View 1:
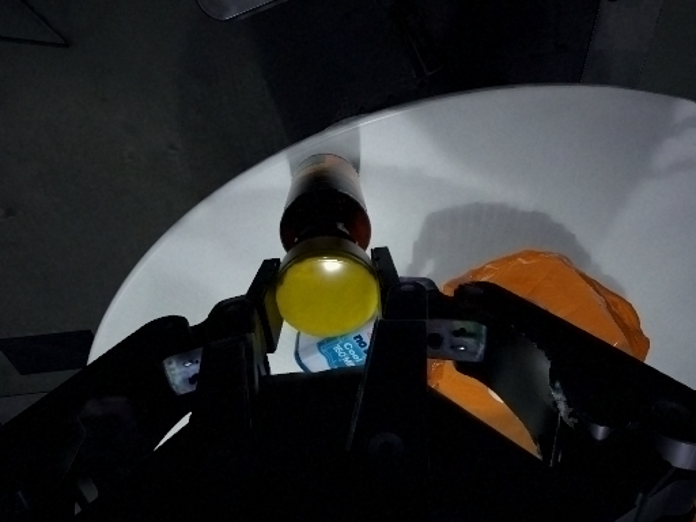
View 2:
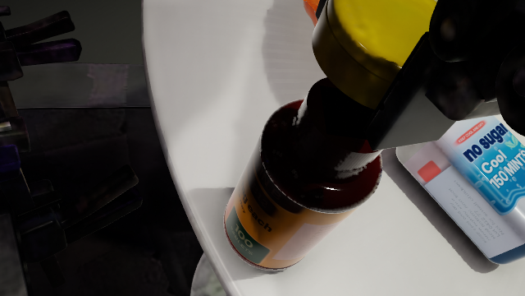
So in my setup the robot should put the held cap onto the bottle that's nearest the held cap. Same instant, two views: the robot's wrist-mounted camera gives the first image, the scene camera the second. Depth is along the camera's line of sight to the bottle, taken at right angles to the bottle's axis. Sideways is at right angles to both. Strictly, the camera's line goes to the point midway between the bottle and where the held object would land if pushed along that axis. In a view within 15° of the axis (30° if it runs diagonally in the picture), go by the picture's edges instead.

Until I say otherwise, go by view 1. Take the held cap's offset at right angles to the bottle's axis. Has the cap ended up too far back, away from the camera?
No
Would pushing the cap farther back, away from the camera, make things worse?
No
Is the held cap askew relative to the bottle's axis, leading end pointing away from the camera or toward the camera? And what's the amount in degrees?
toward, 1.3 degrees
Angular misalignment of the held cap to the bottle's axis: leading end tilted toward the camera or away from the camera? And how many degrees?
toward, 1.3 degrees
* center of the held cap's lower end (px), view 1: [327, 278]
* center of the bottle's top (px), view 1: [325, 257]
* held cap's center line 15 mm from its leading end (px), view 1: [327, 301]
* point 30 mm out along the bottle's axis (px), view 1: [325, 294]
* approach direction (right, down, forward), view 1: [-0.05, -0.52, 0.85]
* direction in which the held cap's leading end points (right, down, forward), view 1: [-0.06, -0.54, 0.84]
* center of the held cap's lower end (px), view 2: [375, 59]
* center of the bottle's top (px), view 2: [351, 112]
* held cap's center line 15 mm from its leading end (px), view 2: [404, 19]
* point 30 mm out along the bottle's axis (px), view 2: [398, 49]
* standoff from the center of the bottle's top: 24.7 mm
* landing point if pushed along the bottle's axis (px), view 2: [339, 110]
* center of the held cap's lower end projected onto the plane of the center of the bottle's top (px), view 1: [326, 249]
